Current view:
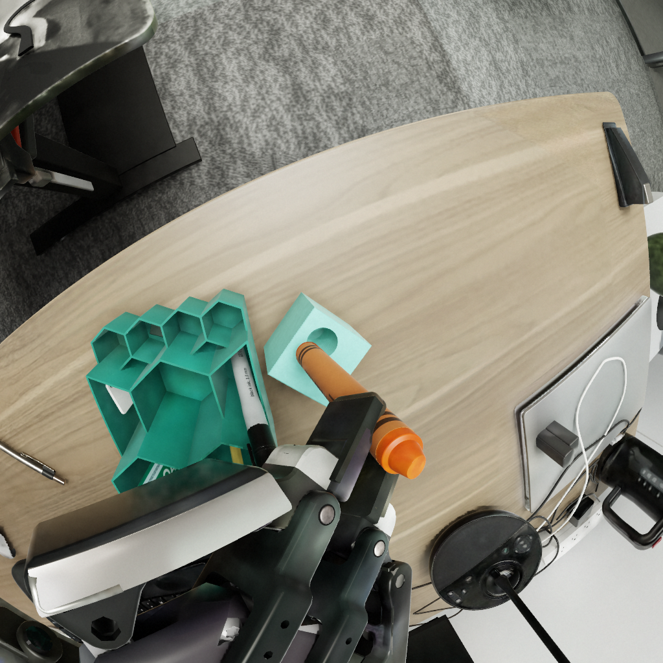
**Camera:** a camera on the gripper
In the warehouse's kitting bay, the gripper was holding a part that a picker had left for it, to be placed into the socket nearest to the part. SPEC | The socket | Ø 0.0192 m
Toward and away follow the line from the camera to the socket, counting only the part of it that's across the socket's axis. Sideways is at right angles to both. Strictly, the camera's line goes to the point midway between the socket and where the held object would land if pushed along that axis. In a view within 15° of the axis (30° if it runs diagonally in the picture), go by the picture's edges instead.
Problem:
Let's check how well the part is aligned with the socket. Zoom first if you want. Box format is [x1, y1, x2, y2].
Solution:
[240, 270, 360, 390]
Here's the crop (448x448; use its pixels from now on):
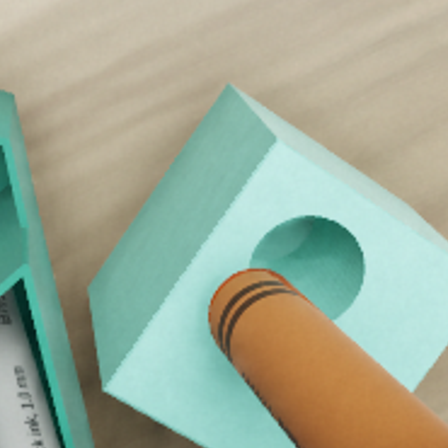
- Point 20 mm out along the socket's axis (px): [335, 315]

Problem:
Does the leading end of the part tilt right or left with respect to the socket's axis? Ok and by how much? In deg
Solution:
Left, 6°
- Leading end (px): [252, 311]
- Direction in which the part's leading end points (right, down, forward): [-0.32, -0.22, 0.92]
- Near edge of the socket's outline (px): [278, 223]
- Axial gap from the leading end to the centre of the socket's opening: 7.6 mm
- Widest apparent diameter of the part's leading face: 94 px
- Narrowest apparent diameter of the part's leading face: 86 px
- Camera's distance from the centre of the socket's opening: 20.3 cm
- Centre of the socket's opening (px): [306, 273]
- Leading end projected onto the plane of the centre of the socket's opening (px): [244, 295]
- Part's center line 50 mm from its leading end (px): [363, 430]
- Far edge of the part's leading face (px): [274, 348]
